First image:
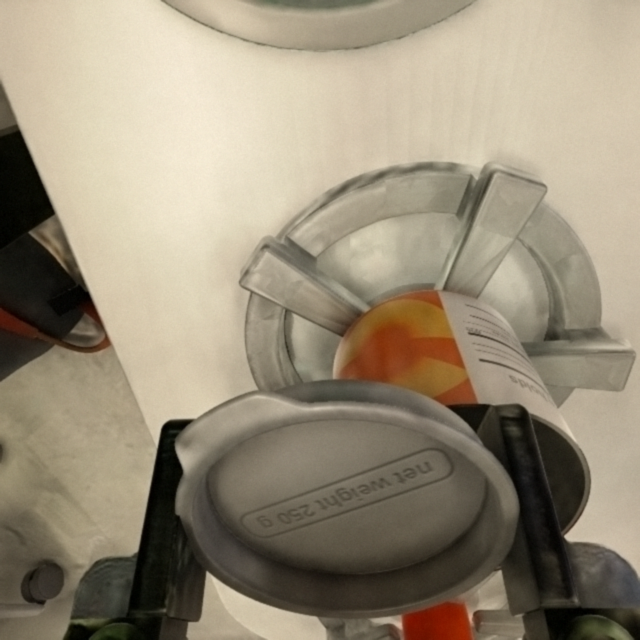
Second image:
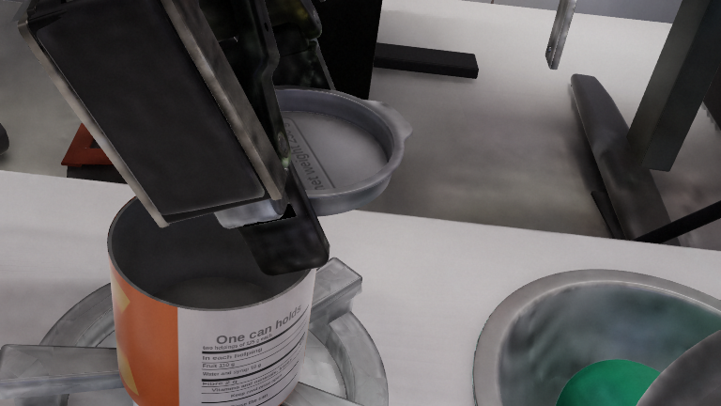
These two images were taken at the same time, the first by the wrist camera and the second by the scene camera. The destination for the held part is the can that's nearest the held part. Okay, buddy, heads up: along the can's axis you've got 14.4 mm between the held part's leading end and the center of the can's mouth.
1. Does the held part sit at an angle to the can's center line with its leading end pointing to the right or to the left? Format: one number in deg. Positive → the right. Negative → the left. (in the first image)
1
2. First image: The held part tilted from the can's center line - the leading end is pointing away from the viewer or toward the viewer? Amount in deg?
Toward, 2 degrees
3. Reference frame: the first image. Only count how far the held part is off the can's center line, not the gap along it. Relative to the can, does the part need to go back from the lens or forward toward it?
Back from the lens, 24.4 mm.
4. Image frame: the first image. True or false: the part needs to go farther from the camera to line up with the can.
True
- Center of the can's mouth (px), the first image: [456, 500]
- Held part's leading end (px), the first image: [344, 490]
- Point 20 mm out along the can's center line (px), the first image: [475, 576]
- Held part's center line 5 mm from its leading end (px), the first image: [344, 511]
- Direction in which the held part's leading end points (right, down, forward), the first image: [0.04, -0.54, 0.84]
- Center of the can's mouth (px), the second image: [216, 236]
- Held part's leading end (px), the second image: [301, 159]
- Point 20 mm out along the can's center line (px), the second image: [217, 185]
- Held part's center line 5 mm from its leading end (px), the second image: [301, 146]
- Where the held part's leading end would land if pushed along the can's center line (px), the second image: [297, 194]
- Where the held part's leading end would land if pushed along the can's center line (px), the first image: [344, 441]
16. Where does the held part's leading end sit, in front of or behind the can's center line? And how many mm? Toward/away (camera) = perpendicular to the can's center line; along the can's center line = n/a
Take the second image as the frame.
Behind, 24.3 mm
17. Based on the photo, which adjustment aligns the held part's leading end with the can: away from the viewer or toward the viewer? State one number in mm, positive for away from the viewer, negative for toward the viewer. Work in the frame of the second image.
-24.3
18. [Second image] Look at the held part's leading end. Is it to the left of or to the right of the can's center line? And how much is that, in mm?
Right, 25.2 mm
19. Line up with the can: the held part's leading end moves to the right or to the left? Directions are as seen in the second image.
Left
